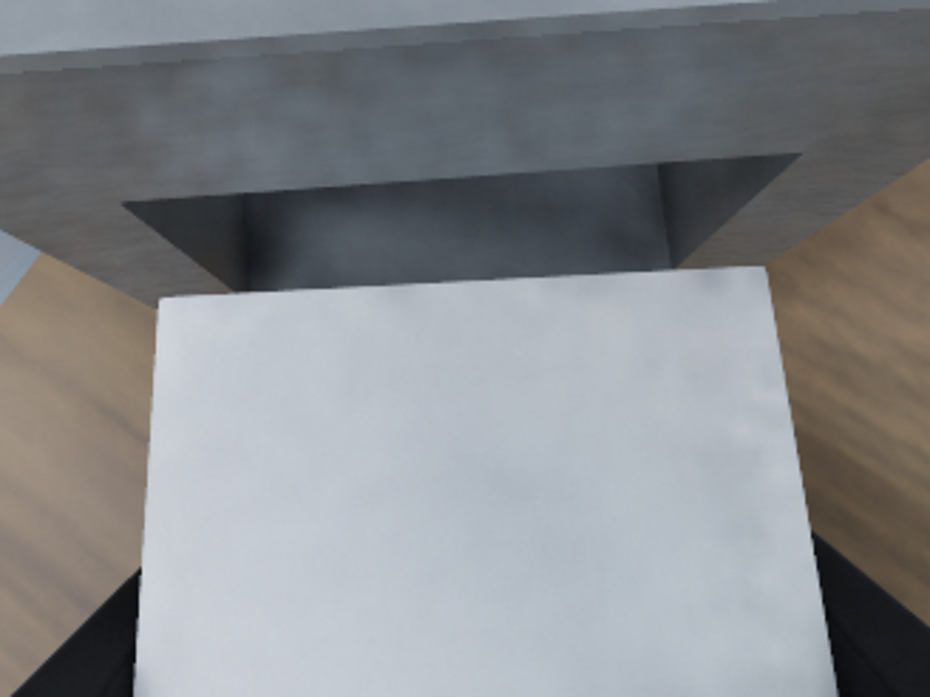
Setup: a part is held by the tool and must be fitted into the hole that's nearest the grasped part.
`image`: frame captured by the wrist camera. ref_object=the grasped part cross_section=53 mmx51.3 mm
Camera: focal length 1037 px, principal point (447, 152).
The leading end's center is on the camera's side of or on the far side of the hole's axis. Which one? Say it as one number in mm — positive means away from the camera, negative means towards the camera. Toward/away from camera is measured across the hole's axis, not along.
5
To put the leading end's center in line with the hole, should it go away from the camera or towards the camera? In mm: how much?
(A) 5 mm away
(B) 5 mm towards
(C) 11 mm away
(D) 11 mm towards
B
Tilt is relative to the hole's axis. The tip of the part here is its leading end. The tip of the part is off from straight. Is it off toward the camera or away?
away
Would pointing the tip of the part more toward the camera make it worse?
No
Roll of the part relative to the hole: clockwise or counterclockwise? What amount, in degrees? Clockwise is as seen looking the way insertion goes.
counterclockwise, 1 degree
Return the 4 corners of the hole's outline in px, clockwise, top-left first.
(117, 202), (804, 152), (672, 270), (247, 302)
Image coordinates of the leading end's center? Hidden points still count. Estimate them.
(466, 339)
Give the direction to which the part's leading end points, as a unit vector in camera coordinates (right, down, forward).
[-0.05, -0.92, 0.38]
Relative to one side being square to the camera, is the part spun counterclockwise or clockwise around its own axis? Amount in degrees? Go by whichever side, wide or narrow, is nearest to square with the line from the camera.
0 degrees
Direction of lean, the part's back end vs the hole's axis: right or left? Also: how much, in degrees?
left, 1 degree
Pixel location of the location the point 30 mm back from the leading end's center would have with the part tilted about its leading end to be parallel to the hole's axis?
(489, 637)
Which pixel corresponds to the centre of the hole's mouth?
(461, 244)
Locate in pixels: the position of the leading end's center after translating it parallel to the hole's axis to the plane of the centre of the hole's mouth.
(459, 253)
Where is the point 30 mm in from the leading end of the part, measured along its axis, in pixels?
(481, 641)
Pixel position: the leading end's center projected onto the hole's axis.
(468, 333)
